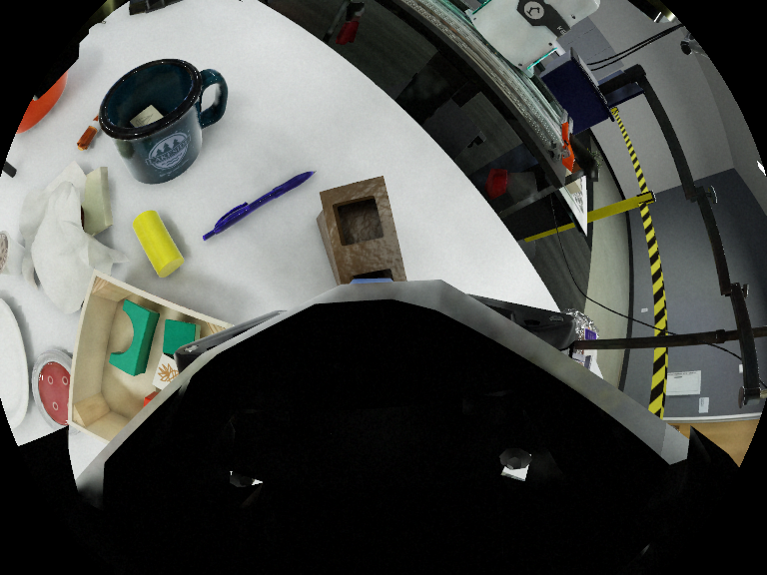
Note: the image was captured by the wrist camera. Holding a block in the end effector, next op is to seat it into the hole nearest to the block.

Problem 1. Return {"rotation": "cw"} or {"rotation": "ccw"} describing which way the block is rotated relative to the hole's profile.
{"rotation": "cw"}
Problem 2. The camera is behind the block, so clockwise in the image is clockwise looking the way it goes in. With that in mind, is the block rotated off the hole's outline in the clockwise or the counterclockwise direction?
It's rotated off in the clockwise direction.
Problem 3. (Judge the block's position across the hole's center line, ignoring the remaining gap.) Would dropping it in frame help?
No
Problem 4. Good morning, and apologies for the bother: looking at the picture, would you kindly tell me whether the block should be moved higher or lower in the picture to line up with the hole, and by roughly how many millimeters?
Higher, by 1.6 mm
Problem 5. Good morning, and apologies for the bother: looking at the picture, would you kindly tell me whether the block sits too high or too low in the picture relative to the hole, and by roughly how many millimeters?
Too low, by 1.6 mm
